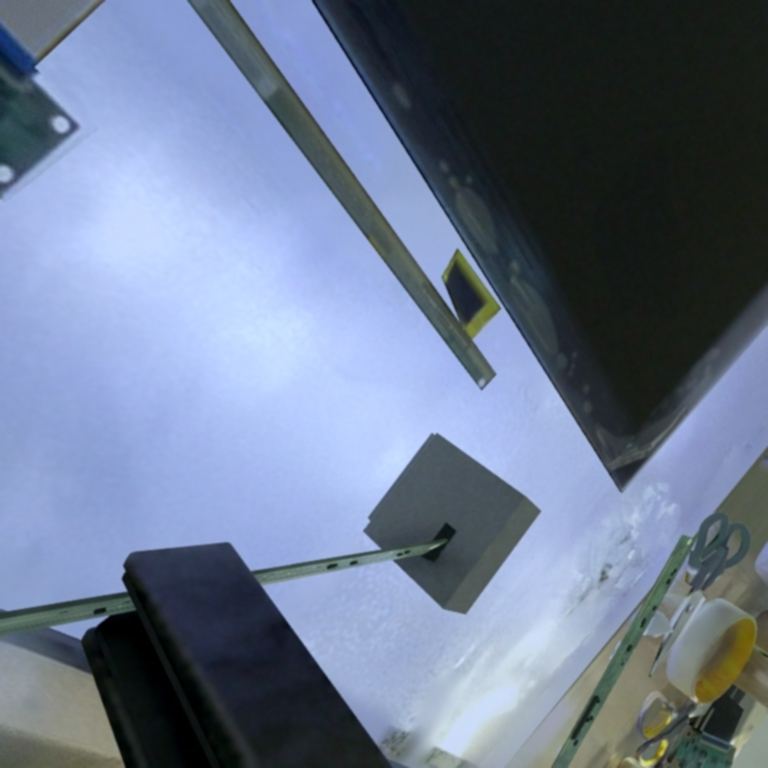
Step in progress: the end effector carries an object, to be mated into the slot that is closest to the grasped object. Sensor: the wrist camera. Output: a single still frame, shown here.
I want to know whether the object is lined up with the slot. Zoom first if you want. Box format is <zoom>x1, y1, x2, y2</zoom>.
<zoom>360, 490, 490, 620</zoom>
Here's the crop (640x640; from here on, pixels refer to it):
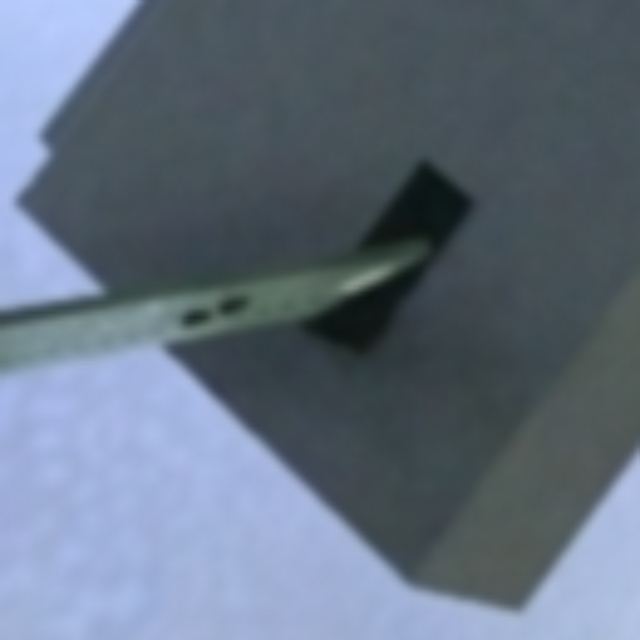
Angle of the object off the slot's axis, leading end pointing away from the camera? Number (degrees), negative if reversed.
-2
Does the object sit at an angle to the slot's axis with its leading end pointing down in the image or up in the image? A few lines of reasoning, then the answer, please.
Leading end at x=369, y=277
30 mm back along its center line: x=148, y=317
If it were straight, that would be at x=205, y=203
The difference has a component of 128.1 px down in the image
At about 14.68 px/mm, that's 128.1 / 14.68 = 8.7 mm
Its tail end leans asin(8.7 / 30) = 17° that way, so its leading end points up in the image
Final answer: Up
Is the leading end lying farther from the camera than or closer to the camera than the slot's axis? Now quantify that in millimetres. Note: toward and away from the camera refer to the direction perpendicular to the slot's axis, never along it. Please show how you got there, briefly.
Leading end at x=369, y=277, slot at x=385, y=265
Gap along the axis ≈ 3.8 mm
Pushed straight in, it lands at x=387, y=285
Its miss has a component of 8.8 px closer to the camera
Scale that way ≈ 11.67 px/mm
Offset = 8.8 / 11.67 = 0.8 mm
Final answer: Closer, 0.8 mm
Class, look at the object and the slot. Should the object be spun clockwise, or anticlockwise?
anticlockwise
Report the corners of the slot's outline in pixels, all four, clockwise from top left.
x=423, y=157, x=476, y=202, x=347, y=376, x=296, y=328
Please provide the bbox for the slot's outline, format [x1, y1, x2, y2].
[296, 157, 476, 376]
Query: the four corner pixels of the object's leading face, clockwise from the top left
x=307, y=302, x=426, y=239, x=431, y=252, x=313, y=314
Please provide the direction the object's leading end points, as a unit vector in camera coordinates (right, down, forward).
[0.59, 0.13, 0.80]
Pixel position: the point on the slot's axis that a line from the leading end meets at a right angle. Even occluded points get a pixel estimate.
x=367, y=257
